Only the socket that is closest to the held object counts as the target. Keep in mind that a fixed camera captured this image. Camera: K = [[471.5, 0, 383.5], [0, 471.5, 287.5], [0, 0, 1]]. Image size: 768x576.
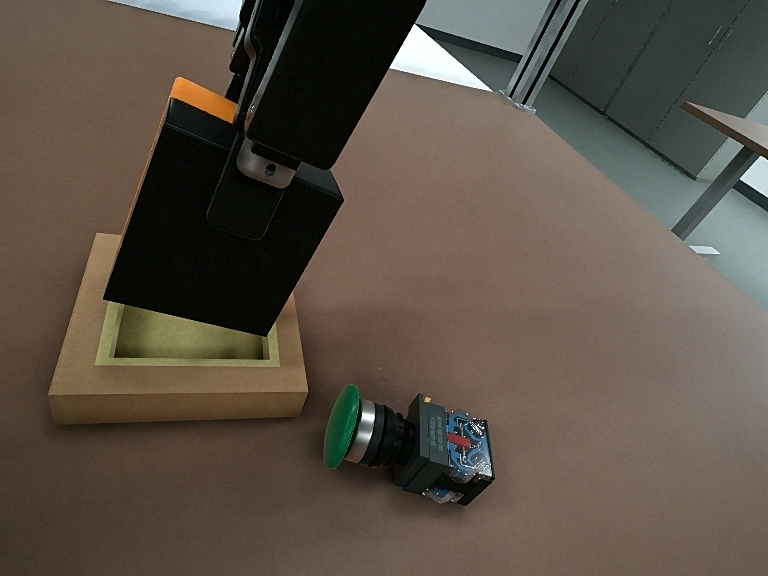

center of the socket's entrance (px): x=196, y=309
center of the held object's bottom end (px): x=193, y=278
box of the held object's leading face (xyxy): [102, 221, 265, 338]
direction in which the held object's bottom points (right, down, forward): [-0.51, 0.75, 0.42]
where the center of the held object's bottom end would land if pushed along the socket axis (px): x=190, y=311
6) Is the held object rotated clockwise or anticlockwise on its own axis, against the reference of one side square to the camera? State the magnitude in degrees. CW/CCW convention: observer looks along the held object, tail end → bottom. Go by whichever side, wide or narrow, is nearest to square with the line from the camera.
11 degrees anticlockwise
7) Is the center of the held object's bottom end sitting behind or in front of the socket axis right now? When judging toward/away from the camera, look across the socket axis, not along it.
in front
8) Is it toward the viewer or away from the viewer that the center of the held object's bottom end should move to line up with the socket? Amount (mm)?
2.0 mm away
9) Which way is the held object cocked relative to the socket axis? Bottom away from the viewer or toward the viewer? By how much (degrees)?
7 degrees toward
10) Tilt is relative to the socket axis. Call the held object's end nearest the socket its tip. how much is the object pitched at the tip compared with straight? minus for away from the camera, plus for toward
+7°
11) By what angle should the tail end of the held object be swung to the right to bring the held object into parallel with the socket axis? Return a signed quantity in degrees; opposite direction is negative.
-14
